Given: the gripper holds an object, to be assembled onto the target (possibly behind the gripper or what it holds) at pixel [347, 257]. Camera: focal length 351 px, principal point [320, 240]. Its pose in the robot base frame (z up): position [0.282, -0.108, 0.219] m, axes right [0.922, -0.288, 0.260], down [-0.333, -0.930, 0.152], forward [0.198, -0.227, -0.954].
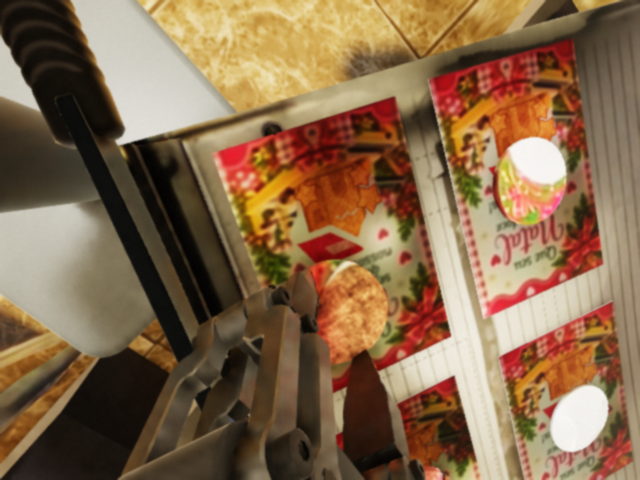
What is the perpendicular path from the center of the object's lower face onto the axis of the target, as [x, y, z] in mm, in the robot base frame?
[20.5, 16.8, 0.0]

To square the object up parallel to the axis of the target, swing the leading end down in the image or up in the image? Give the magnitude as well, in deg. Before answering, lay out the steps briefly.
Leading end at [333, 311]
10 mm back along its center line: [337, 319]
If it were straight, that would be at [340, 318]
The difference has a component of 0.9 px down in the image
At about 2.04 px/mm, that's 0.9 / 2.04 = 0.4 mm
Its back end leans asin(0.4 / 10) = 2° that way, so its leading end points up in the image
Final answer: down, 2 deg

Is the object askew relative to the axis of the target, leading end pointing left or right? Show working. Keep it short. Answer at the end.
Leading end at [333, 311]
10 mm back along its center line: [337, 319]
If it were straight, that would be at [340, 318]
The difference has a component of 2.6 px left
At about 2.05 px/mm, that's 2.6 / 2.05 = 1.3 mm
Its back end leans asin(1.3 / 10) = 7° that way, so its leading end points right
Final answer: right

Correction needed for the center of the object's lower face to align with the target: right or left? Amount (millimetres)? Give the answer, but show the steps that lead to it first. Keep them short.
Leading end at [333, 311], target at [347, 257]
Gap along the axis ≈ 20.9 mm
Pushed straight on, it lands at [322, 298]
Its miss has a component of 25.3 px left
Scale that way ≈ 1.73 px/mm
Offset = 25.3 / 1.73 = 14.6 mm
Final answer: right, 14.6 mm

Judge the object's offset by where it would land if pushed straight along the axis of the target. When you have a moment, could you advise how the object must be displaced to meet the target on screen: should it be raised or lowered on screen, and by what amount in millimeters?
Raised, 22.1 mm

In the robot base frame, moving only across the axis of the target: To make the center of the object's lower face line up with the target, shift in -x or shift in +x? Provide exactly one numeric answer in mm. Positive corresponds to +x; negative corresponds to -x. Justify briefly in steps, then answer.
Move right ≈ 14.6 mm, along [0.95, -0.30, 0.00]
Move down in the image ≈ -22.1 mm, along [-0.30, -0.95, 0.00]
x: 14.6 × 0.95 + -22.1 × -0.3 = 20.5 mm
Final answer: 20.5

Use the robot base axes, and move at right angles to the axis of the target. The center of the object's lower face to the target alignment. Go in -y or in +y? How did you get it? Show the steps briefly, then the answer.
Move right ≈ 14.6 mm, along [0.95, -0.30, 0.00]
Move down in the image ≈ -22.1 mm, along [-0.30, -0.95, 0.00]
y: 14.6 × -0.3 + -22.1 × -0.95 = 16.6 mm
Final answer: +y

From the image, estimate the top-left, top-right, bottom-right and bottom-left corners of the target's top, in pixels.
[209, 149], [395, 96], [452, 339], [303, 407]

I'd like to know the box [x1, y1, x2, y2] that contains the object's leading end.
[280, 259, 384, 359]

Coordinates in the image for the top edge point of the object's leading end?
[334, 259]

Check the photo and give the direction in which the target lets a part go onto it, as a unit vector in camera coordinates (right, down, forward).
[-0.26, -0.15, 0.95]

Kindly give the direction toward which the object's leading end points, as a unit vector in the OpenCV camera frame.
[-0.13, -0.20, 0.97]

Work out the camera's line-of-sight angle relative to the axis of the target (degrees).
23 deg
